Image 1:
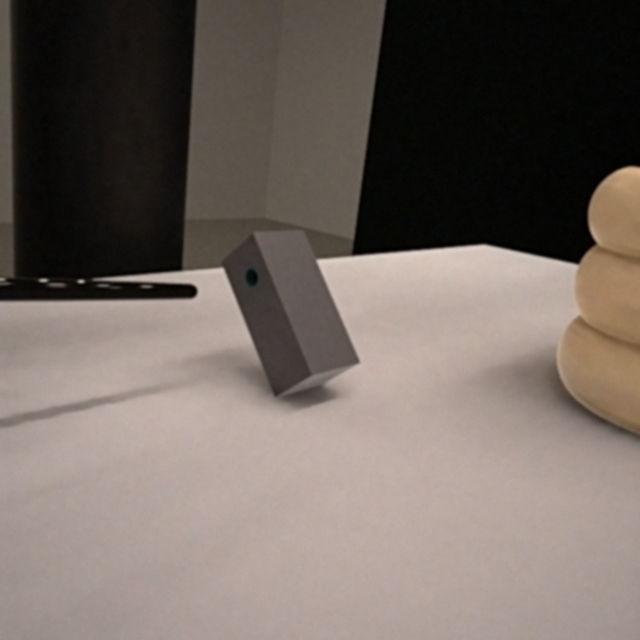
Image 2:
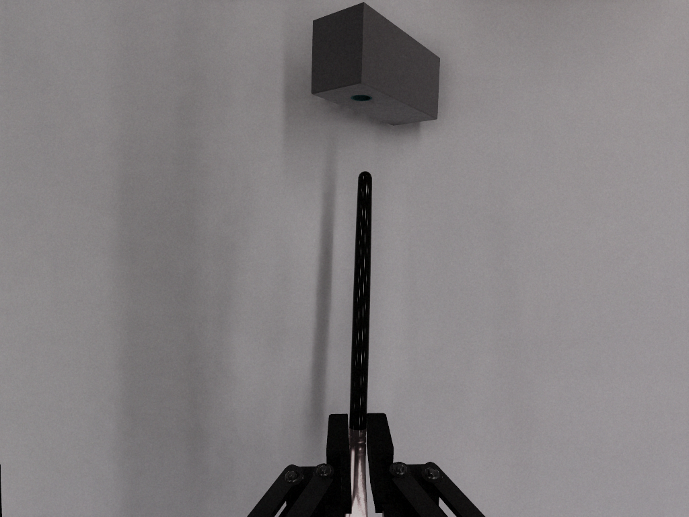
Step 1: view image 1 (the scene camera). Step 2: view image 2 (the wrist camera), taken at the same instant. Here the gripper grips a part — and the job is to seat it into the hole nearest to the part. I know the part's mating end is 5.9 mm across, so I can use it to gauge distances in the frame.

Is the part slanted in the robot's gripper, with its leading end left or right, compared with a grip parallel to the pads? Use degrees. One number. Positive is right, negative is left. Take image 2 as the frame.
0
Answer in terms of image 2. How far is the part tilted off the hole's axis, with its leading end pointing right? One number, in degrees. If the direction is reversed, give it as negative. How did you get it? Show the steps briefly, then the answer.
Leading end at (365, 171)
50 mm back along its center line: (361, 297)
If it were straight, that would be at (361, 296)
The difference has a component of 0.6 px right
At about 2.51 px/mm, that's 0.6 / 2.51 = 0.2 mm
Its rear end leans asin(0.2 / 50) = 0° that way
So: 0
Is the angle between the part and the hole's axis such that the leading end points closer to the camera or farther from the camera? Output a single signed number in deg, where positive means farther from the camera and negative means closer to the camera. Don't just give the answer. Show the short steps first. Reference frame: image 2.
If it were straight, the part would be seen about 83° from end-on
It's seen about 77° from end-on
Its rear end leans 83 - 77 = 6° closer to the camera, so its leading end points farther from the camera
So: 6
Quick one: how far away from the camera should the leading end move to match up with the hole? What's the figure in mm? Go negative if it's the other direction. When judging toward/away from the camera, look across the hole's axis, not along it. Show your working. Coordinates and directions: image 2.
Image 2: leading end at (365, 171), hole at (361, 98)
Image 1: leading end at (196, 291), hole at (251, 277)
Let g be the gap along the axis, d the offset away from image 2's camera, and s the offset to the right in image 2
s ≈ 2.4 mm
In image 2 it looks 27.3 mm out along the axis: 0.96 g + 0.28 d = 27.3
In image 1 it looks 2.8 mm across the axis (down is positive): 0.98 d + 0.22 s = 2.8
Solving: g = 27.8 mm, d = 2.3 mm
So: -2.3
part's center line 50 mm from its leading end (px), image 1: (59, 290)
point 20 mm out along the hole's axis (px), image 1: (209, 282)
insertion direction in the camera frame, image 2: [0.03, -1.00, -0.07]
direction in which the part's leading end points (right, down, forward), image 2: [0.03, -1.00, 0.04]
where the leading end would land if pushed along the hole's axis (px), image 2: (367, 99)
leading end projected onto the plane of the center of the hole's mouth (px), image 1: (255, 284)
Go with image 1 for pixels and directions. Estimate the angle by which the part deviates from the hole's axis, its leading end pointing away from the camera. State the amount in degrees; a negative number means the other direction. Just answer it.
2
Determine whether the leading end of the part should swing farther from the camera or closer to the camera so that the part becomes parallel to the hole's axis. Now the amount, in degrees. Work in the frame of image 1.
closer, 2°
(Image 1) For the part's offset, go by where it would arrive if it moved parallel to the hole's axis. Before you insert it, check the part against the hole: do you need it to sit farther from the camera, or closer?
Farther
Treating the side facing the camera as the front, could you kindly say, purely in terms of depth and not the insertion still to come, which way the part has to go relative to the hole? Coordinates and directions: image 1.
Toward the back
